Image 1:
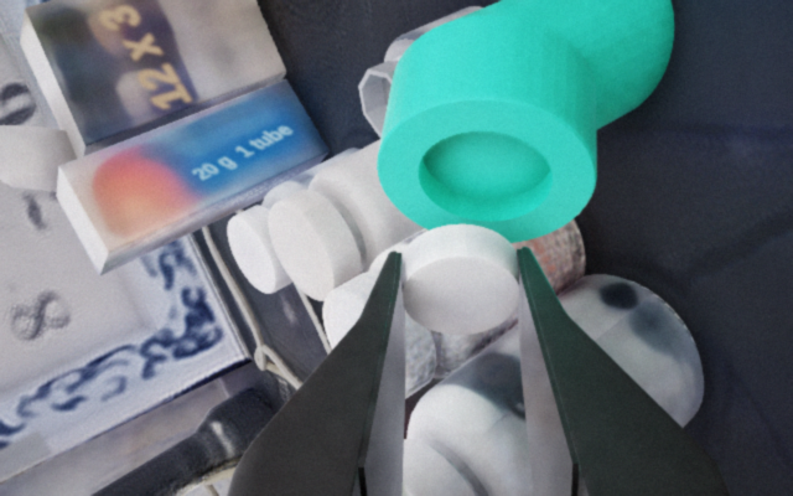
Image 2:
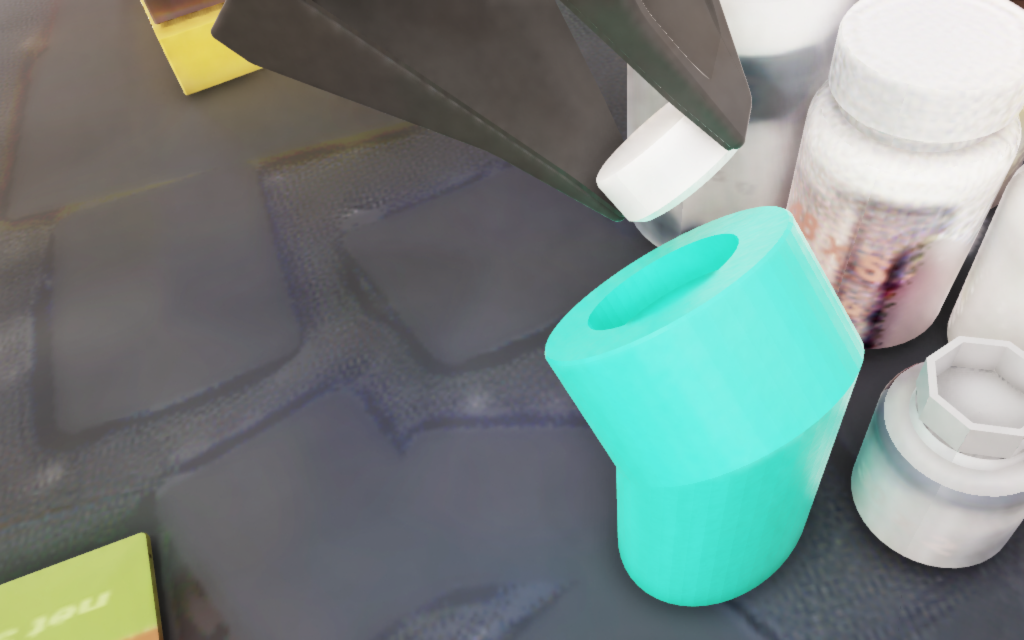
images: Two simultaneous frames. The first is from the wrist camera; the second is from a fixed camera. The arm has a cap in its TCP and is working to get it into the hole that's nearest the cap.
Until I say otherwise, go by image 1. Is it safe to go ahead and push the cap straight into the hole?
Not yet. Swing the cap's tail end 7 degrees to the left and 8 degrees away from the viewer, pivoting on its leading end. Move the cap 4 mm to the right and 16 mm toward the viewer. Then guide it straight in.
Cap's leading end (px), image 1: (458, 261)
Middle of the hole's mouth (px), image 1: (484, 178)
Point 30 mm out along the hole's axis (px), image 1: (474, 290)
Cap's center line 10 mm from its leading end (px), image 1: (460, 294)
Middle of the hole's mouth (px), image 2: (660, 280)
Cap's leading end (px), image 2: (691, 175)
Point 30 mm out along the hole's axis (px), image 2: (571, 132)
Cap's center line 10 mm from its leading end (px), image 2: (655, 133)
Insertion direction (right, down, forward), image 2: [0.54, 0.82, 0.21]
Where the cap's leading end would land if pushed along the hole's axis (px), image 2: (722, 229)
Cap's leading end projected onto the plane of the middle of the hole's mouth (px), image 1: (463, 222)
